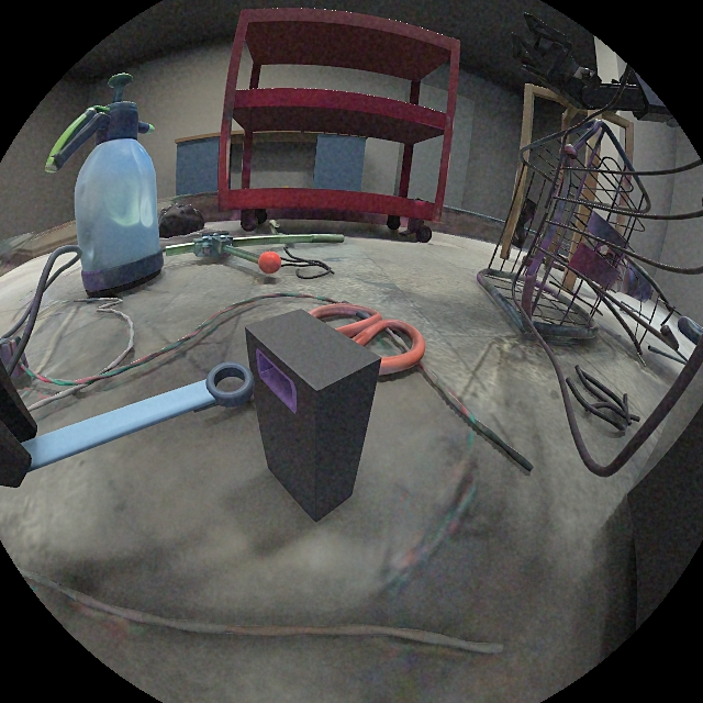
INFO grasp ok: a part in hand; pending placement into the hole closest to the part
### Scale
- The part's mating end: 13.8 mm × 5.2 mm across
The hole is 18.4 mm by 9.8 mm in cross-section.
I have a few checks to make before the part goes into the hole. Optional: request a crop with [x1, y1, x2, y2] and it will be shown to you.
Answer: [90, 240, 330, 480]
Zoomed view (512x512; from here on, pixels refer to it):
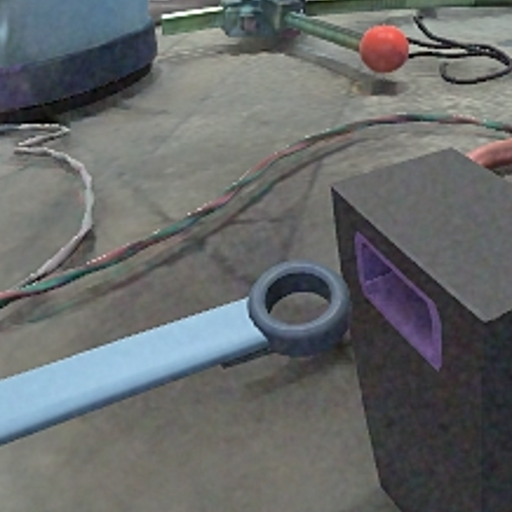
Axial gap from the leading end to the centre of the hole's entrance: 5.8 mm
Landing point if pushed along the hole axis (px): (383, 276)
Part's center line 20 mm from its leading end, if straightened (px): (211, 347)
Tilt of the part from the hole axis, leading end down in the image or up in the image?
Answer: Down
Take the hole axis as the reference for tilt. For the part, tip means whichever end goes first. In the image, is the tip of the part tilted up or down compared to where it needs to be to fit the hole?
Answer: down
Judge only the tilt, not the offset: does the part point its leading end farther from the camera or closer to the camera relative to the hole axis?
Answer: Closer
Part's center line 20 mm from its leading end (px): (207, 339)
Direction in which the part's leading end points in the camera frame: [0.78, -0.28, 0.56]
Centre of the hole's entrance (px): (394, 298)
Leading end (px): (346, 291)
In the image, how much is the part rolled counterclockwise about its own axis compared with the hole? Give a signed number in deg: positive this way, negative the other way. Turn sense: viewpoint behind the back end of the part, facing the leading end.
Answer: -11
